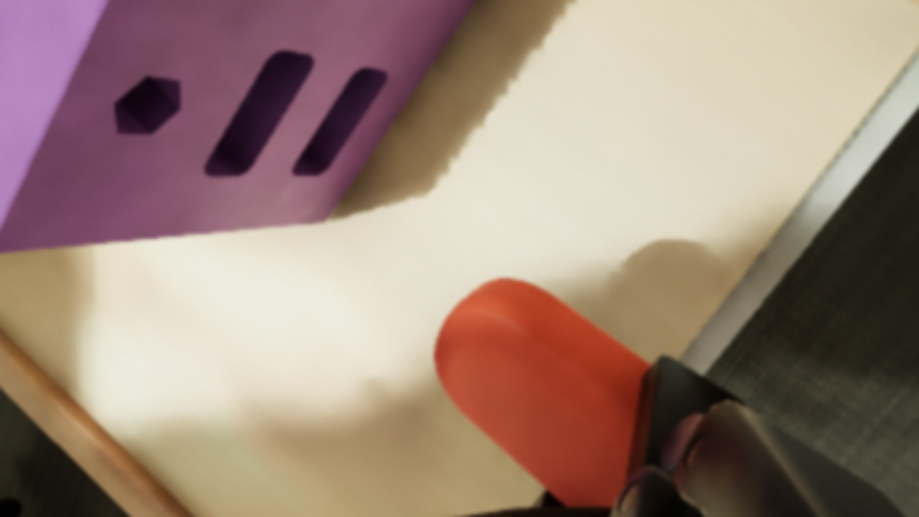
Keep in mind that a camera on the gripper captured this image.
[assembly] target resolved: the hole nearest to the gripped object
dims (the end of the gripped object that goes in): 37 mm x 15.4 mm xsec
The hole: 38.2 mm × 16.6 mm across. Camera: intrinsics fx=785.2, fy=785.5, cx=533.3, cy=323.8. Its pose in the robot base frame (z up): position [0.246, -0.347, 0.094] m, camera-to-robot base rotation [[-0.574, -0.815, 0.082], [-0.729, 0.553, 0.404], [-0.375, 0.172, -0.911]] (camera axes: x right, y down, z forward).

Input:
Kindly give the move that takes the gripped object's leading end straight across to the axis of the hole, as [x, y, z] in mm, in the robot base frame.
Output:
[-0.1, 0.4, 0.1]
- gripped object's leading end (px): [453, 315]
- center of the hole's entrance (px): [258, 117]
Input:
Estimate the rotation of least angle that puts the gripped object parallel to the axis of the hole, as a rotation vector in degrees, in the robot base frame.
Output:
[0, 3, -6]
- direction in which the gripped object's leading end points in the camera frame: [-0.78, -0.61, 0.15]
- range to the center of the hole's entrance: 20.9 cm
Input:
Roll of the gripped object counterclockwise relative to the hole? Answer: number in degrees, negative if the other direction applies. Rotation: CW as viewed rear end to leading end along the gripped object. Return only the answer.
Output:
21
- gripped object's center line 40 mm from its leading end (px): [590, 425]
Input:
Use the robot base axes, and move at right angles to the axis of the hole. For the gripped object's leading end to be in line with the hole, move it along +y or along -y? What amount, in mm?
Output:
+y, 0.4 mm
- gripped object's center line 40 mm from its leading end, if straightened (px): [576, 441]
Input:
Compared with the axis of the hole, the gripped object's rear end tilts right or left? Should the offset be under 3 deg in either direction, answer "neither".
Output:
right
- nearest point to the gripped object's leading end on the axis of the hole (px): [452, 316]
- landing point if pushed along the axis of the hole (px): [259, 115]
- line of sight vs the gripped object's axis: 76 deg
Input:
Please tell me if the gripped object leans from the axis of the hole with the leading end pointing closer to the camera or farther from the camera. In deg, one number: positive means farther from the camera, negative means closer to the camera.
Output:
0
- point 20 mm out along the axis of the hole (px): [312, 172]
